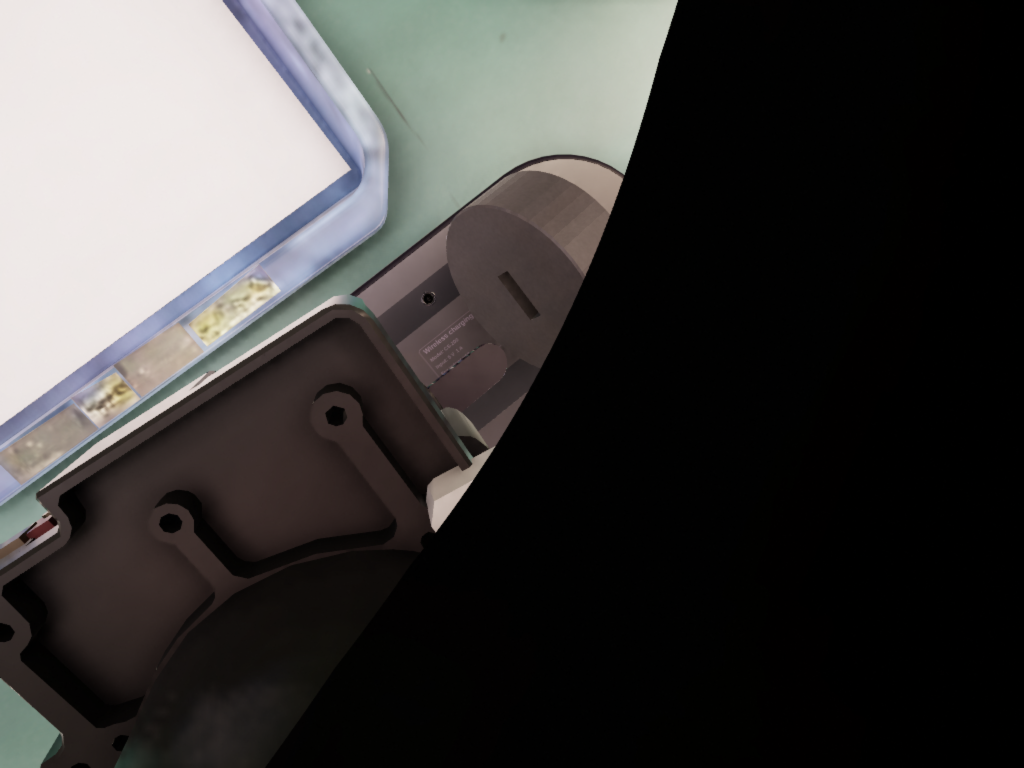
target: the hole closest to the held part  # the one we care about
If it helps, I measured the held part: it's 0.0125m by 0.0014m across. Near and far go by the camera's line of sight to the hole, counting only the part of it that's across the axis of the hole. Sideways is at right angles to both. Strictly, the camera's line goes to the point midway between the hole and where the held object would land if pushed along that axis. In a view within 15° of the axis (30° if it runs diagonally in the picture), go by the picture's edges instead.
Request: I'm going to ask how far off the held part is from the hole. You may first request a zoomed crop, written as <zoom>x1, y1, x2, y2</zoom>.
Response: <zoom>400, 210, 610, 420</zoom>
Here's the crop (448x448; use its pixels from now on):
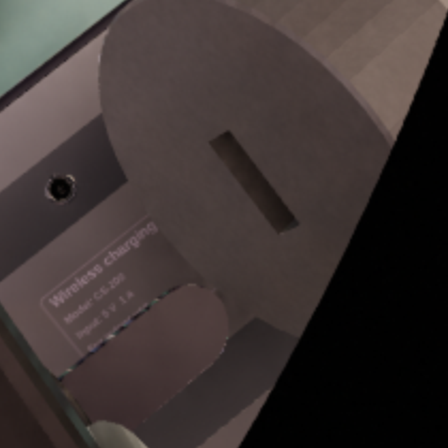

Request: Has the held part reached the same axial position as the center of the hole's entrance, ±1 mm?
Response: no
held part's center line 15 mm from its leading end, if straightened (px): (151, 367)

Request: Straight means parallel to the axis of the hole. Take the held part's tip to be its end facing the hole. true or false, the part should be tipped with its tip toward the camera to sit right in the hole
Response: false

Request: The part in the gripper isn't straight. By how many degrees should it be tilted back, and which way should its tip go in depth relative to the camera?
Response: 5°, tip away from the camera

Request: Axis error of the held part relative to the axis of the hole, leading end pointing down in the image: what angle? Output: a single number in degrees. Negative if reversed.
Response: +4
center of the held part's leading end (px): (219, 302)
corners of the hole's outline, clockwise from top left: (208, 142), (229, 129), (300, 224), (278, 234)
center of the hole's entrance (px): (254, 183)
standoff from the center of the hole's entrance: 16.3 mm
